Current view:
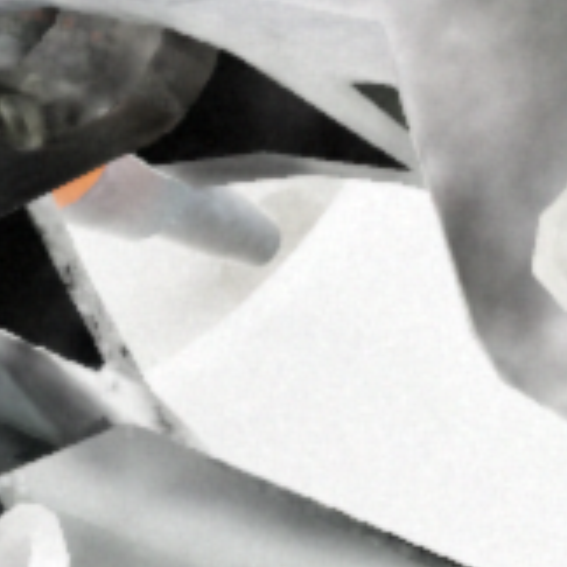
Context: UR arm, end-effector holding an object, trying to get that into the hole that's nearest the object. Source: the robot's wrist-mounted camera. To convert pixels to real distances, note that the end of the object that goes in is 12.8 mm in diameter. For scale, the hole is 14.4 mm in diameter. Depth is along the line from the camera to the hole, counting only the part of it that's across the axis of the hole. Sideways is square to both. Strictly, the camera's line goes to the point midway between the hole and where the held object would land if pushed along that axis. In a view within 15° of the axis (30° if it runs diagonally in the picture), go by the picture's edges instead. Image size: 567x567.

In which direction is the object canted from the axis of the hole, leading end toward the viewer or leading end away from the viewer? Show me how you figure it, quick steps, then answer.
Leading end at (272, 247)
20 mm back along its center line: (159, 192)
If it were straight, that would be at (154, 174)
The difference has a component of 12.6 px toward the viewer
At about 7.73 px/mm, that's 12.6 / 7.73 = 1.6 mm
Its tail end leans asin(1.6 / 20) = 5° that way, so its leading end points away from the viewer
So: Away
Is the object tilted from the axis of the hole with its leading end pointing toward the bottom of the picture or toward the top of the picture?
Up
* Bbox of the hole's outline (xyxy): [220, 188, 339, 321]
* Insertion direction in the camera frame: [0.49, 0.40, 0.78]
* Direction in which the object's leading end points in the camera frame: [0.46, 0.32, 0.83]
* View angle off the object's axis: 36 degrees
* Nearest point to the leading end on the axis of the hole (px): (272, 250)
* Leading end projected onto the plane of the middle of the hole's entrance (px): (278, 251)
